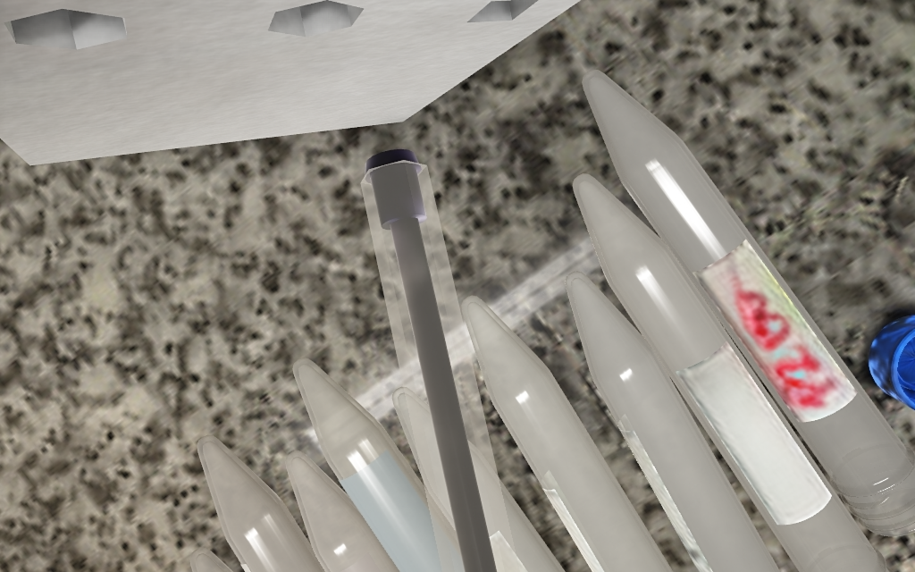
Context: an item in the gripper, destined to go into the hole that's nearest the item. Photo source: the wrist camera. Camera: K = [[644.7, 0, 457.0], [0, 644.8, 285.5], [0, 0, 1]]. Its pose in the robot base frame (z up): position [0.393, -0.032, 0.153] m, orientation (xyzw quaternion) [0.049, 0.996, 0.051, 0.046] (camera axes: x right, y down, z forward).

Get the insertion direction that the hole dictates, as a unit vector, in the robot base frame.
[0.09, -1.00, 0.00]

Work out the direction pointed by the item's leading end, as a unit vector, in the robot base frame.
[0.14, -0.96, -0.24]

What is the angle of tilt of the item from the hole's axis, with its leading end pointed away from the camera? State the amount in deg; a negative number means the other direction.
14

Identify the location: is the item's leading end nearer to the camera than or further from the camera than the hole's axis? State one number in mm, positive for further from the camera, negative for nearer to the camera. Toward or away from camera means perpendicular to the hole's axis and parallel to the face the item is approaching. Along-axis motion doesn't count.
-0.6

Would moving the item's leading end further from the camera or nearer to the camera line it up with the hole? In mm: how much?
Further, 0.6 mm

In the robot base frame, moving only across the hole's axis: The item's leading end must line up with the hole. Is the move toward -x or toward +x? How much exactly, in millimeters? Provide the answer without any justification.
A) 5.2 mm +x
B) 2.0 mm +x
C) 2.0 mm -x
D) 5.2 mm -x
A

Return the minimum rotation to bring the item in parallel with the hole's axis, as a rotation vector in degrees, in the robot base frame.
[-14, -1, -3]

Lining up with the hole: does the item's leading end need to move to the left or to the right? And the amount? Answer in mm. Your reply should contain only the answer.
Left, 5.2 mm

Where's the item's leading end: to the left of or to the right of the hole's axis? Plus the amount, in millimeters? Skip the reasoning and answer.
Right, 5.2 mm
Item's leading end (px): (390, 158)
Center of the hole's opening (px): (315, 19)
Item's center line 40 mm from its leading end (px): (465, 502)
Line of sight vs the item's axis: 69°
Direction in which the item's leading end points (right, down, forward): [-0.22, -0.96, 0.16]
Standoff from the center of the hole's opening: 17.2 mm
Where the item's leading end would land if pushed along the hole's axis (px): (360, 10)
